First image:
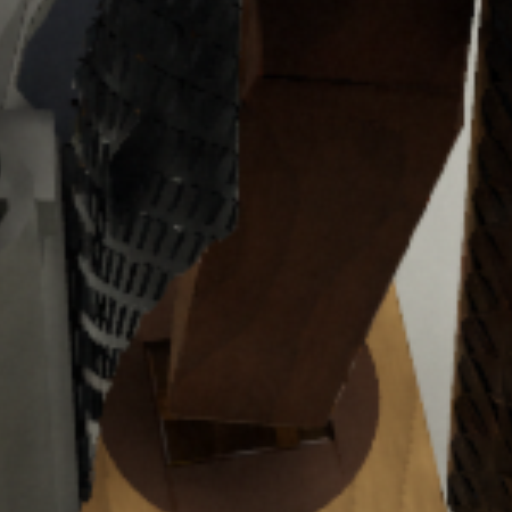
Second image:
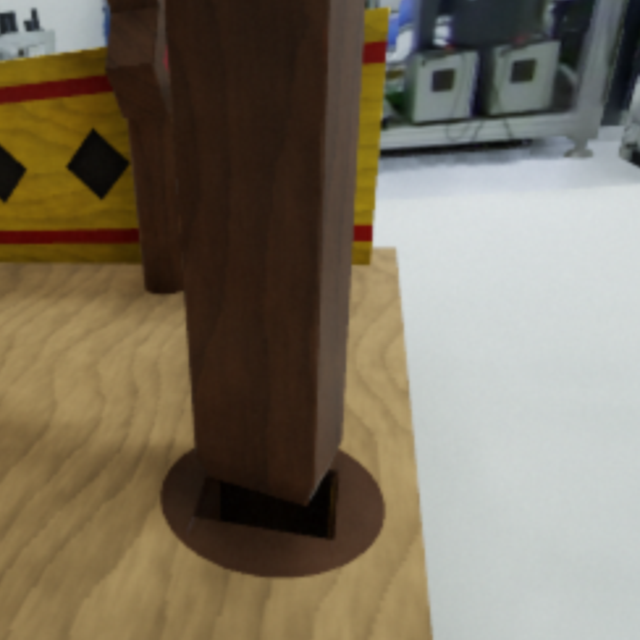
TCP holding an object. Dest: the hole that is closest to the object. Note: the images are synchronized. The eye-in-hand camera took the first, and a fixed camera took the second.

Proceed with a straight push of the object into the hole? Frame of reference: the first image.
No. Twist the object 14° counterclockwise, as seen from its back end. Then push it straight in.
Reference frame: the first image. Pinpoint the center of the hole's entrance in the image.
[239, 392]
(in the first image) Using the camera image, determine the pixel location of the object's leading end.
[245, 380]
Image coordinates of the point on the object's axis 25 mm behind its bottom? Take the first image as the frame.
[280, 273]
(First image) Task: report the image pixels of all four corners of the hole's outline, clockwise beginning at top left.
[148, 345], [307, 325], [329, 438], [168, 462]
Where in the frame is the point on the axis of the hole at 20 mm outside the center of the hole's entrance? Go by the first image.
[268, 318]
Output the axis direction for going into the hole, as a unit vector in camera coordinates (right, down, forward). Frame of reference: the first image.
[-0.23, 0.42, 0.88]
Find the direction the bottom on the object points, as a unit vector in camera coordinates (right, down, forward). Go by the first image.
[-0.22, 0.45, 0.87]
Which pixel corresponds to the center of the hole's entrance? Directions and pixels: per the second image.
[267, 492]
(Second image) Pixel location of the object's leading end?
[268, 472]
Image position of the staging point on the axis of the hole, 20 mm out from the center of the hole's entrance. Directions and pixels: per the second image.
[266, 358]
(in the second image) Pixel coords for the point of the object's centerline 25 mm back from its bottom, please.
[266, 288]
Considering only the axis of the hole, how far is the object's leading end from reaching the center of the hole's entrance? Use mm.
3.4 mm
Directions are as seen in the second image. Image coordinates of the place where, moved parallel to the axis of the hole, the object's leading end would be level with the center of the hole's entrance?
[268, 493]
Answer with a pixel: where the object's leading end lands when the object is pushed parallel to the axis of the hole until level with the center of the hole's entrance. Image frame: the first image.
[240, 392]
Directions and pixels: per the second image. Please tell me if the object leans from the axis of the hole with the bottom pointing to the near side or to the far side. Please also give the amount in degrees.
2° to the near side
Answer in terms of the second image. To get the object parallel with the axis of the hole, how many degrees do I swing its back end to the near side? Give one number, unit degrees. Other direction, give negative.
2
